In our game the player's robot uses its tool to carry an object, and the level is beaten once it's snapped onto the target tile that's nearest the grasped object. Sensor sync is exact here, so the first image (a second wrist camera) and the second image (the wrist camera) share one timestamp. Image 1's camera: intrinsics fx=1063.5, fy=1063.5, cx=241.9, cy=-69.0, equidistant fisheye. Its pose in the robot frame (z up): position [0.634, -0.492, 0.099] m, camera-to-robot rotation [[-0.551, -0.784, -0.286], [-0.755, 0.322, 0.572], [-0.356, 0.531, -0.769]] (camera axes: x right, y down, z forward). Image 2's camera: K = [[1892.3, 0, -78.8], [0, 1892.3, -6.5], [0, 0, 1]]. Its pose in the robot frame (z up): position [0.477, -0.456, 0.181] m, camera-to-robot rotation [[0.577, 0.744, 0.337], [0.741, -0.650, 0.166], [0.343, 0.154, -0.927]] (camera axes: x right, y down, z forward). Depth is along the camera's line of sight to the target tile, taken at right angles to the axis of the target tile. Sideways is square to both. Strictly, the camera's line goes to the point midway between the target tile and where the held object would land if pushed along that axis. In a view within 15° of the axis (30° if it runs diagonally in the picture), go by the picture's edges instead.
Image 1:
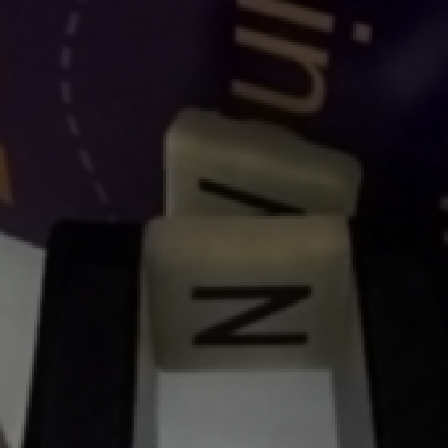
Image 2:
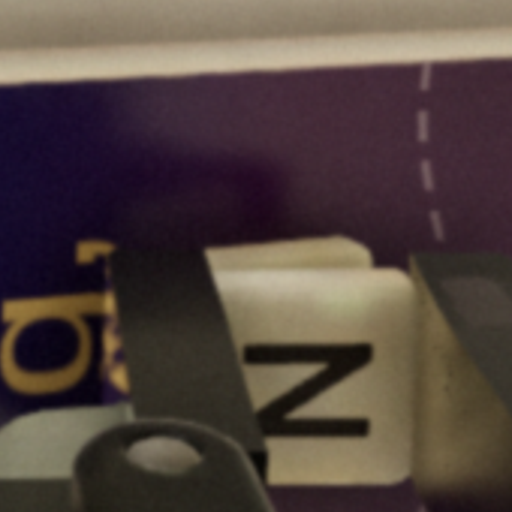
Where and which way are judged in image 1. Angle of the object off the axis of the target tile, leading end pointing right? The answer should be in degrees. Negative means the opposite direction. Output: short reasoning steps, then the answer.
Leading end at (248, 283)
10 mm back along its center line: (251, 364)
If it were straight, that would be at (210, 363)
The difference has a component of 36.9 px right
At about 10.94 px/mm, that's 36.9 / 10.94 = 3.4 mm
Its back end leans asin(3.4 / 10) = 20° that way, so its leading end points left
Answer: -20
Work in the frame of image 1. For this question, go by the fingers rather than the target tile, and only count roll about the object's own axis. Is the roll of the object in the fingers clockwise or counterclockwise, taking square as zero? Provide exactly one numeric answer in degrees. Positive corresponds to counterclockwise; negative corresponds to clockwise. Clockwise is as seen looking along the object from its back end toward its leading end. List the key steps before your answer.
Across its leading end, its midline runs from (149, 283) to (347, 281)
Square in the fingers, that would run from (149, 282) to (346, 282)
So it's rolled about 1° counterclockwise
Answer: 1
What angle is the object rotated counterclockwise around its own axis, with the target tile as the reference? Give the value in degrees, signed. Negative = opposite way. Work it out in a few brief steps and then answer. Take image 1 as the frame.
Across its leading end, its midline runs from (149, 283) to (347, 281)
Matched to the target tile, that would run from (149, 279) to (346, 284)
So it's rolled about 3° counterclockwise
Answer: 3
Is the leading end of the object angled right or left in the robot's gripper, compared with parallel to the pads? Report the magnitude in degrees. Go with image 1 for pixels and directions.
0°
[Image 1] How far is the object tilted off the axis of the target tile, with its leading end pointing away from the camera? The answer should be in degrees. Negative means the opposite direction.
11
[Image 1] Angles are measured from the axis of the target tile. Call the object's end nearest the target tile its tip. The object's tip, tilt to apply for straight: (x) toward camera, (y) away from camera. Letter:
x
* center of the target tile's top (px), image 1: (250, 223)
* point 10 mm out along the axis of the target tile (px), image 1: (212, 297)
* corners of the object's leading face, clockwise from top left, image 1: (144, 214), (354, 212), (340, 341), (154, 343)
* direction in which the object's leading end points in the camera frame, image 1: [-0.02, -0.49, 0.87]
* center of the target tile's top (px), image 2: (283, 355)
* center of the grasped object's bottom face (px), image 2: (298, 367)
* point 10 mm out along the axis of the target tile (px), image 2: (342, 392)
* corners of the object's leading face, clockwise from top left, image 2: (191, 268), (411, 266), (402, 463), (189, 465)
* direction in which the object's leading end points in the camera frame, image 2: [0.03, -0.26, 0.97]
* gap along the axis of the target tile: 6.2 mm
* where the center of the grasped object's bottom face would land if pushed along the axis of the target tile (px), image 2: (263, 344)
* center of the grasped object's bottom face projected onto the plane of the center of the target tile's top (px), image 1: (270, 237)
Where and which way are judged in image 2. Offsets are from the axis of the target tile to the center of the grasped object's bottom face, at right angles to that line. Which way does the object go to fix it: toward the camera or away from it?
Away from the camera, 2.6 mm.
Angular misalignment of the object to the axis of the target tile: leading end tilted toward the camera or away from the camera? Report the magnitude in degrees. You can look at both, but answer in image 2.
away, 15°
